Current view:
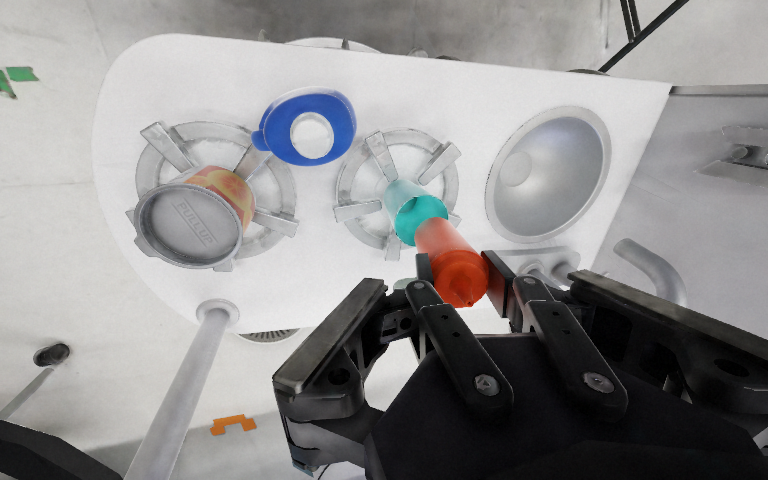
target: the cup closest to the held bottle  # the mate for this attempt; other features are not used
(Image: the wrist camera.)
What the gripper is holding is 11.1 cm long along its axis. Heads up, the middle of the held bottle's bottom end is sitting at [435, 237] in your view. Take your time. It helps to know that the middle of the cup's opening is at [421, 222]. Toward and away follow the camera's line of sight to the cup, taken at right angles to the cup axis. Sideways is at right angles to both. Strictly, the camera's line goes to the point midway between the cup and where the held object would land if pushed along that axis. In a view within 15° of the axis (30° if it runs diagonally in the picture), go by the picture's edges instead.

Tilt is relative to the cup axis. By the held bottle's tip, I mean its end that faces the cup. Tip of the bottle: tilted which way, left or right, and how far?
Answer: 3.4° to the right

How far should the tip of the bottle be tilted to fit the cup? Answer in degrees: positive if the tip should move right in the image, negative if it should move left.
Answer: -3.4°

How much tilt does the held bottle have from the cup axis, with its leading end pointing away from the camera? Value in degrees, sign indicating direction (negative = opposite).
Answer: 16.9

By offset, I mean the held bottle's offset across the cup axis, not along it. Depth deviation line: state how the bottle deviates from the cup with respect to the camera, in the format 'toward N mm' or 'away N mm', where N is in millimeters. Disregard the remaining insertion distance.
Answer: away 15.1 mm

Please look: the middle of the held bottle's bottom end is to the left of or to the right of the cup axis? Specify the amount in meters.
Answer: Right, 0.0006 m

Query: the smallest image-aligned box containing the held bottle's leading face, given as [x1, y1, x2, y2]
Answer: [414, 216, 456, 256]

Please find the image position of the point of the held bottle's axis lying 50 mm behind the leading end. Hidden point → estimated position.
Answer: [446, 257]

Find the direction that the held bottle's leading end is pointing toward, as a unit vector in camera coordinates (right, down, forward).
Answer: [0.02, -0.28, 0.96]

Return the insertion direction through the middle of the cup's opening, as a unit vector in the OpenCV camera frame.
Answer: [-0.21, -0.45, 0.87]

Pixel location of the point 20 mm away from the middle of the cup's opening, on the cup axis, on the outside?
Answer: [430, 232]

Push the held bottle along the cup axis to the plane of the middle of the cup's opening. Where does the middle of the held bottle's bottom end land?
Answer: [431, 233]

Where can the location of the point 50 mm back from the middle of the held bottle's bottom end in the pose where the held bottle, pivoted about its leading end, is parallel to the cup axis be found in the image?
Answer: [462, 269]
